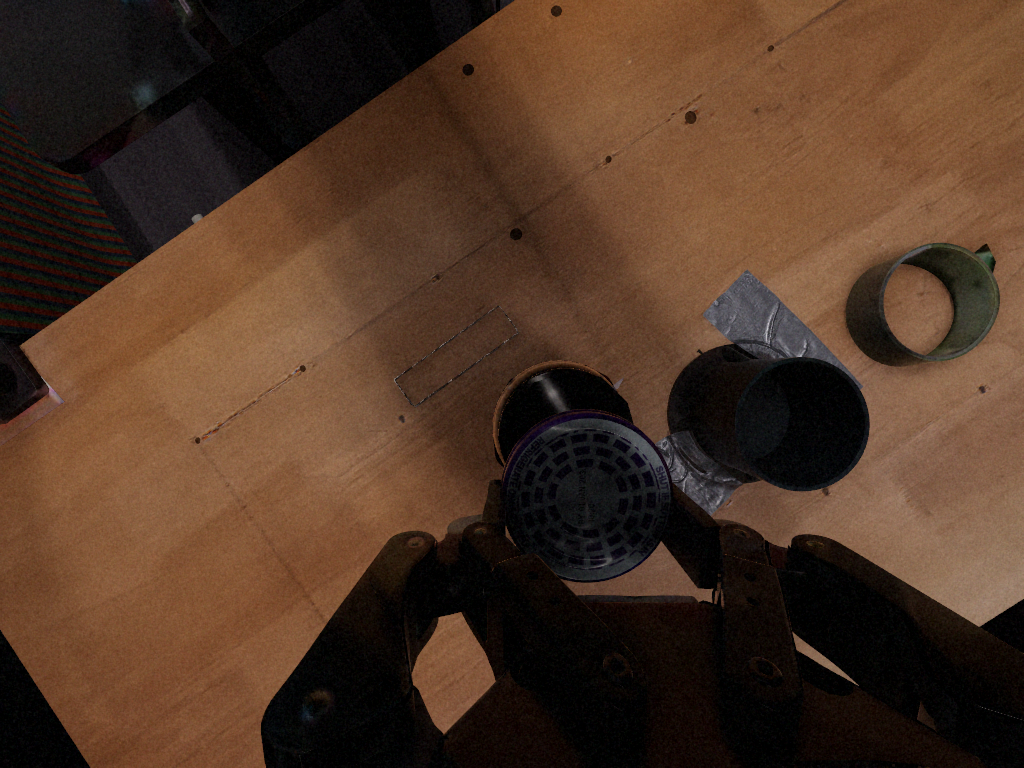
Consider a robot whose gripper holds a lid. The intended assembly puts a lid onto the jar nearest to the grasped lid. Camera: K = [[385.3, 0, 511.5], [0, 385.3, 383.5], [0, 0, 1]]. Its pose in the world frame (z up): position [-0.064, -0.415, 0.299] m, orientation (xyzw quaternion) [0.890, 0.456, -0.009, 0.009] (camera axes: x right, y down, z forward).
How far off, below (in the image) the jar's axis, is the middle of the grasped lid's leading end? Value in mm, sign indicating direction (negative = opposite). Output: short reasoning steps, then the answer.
Leading end at (583, 491), jar at (567, 437)
Gap along the axis ≈ 13.3 mm
Pushed straight on, it lands at (578, 483)
Its miss has a component of 45.0 px down in the image
Scale that way ≈ 2.29 px/mm
Offset = 45.0 / 2.29 = 19.7 mm
So: 19.7
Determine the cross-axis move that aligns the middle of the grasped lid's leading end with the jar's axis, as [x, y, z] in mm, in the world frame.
[-18.9, 7.5, 0.0]
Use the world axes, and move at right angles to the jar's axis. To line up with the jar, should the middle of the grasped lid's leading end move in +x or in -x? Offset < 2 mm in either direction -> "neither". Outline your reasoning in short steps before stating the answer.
Move right ≈ -5.0 mm, along [0.58, 0.81, 0.00]
Move down in the image ≈ -19.7 mm, along [0.81, -0.58, 0.00]
x: -5.0 × 0.58 + -19.7 × 0.81 = -18.9 mm
So: -x
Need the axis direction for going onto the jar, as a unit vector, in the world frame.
[0.00, 0.00, -1.00]
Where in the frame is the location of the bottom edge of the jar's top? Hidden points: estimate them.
(567, 507)
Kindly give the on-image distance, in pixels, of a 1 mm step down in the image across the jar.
2.3
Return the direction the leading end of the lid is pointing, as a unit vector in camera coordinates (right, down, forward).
[-0.01, -0.05, 1.00]
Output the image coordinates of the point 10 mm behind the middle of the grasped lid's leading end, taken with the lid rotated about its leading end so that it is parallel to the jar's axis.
(587, 499)
